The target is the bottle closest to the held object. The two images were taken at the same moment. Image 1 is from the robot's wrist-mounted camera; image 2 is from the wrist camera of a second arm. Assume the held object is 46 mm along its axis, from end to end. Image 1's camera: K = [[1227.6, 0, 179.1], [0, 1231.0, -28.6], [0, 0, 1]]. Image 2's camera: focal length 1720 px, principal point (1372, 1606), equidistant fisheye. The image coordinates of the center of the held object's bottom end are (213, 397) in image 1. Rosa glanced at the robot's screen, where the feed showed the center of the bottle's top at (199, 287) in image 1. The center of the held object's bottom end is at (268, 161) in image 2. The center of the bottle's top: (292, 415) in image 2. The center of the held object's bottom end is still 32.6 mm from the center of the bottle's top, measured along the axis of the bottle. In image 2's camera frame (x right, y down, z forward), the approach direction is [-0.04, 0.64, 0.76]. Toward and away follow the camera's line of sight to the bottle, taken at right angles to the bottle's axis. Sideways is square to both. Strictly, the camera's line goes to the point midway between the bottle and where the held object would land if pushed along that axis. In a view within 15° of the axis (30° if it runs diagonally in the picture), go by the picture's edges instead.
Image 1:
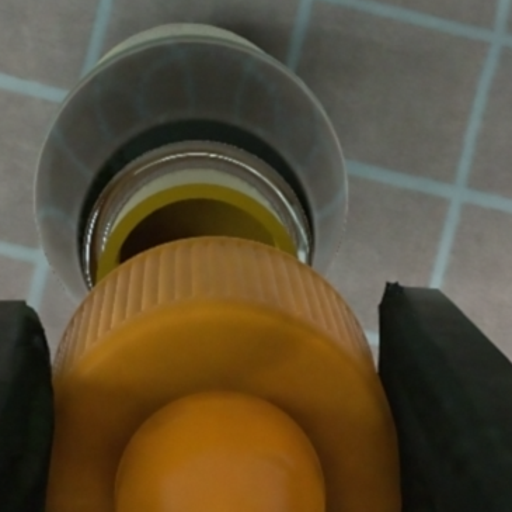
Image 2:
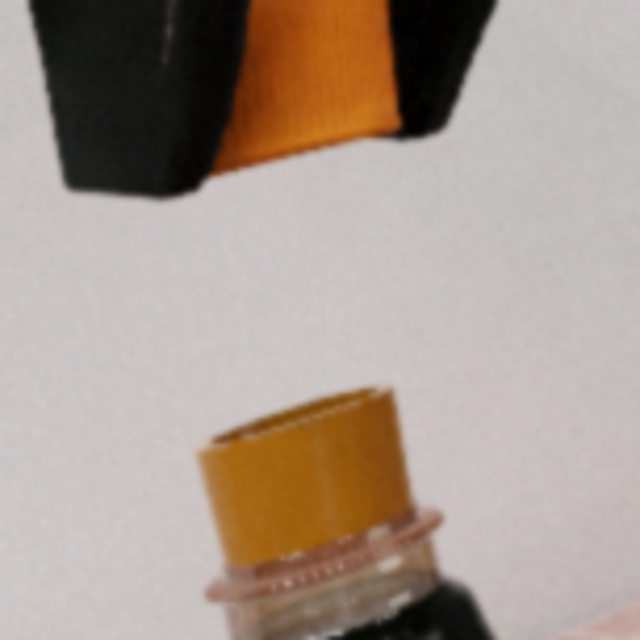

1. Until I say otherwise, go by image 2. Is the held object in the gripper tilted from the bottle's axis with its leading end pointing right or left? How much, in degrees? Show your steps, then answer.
Leading end at (268, 161)
10 mm back along its center line: (261, 83)
If it were straight, that would be at (258, 84)
The difference has a component of 3.2 px right
At about 8.91 px/mm, that's 3.2 / 8.91 = 0.4 mm
Its rear end leans asin(0.4 / 10) = 2° that way, so its leading end points left
Answer: left, 2°
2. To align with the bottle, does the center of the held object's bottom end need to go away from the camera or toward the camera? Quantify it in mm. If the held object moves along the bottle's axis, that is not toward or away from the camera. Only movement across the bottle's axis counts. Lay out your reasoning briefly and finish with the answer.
Image 2: leading end at (268, 161), bottle at (292, 415)
Image 1: leading end at (213, 397), bottle at (199, 287)
Let g be the gap along the axis, d the offset away from image 2's camera, and s the offset to the right in image 2
s ≈ 2.0 mm
In image 2 it looks 32.3 mm out along the axis: 1.0 g + 0.09 d = 32.3
In image 1 it looks 10.2 mm out along the axis: 0.24 g - 0.69 d + 0.69 s = 10.2
Solving: g = 32.4 mm, d = -1.5 mm
Answer: away, 1.5 mm
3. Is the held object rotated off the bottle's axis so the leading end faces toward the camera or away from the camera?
away
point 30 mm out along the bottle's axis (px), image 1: (206, 362)
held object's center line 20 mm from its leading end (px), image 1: (222, 495)
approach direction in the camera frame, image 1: [-0.01, 0.01, 1.00]
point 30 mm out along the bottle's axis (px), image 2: (254, 187)
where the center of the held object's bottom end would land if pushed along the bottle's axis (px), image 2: (309, 411)
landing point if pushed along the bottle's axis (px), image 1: (204, 307)
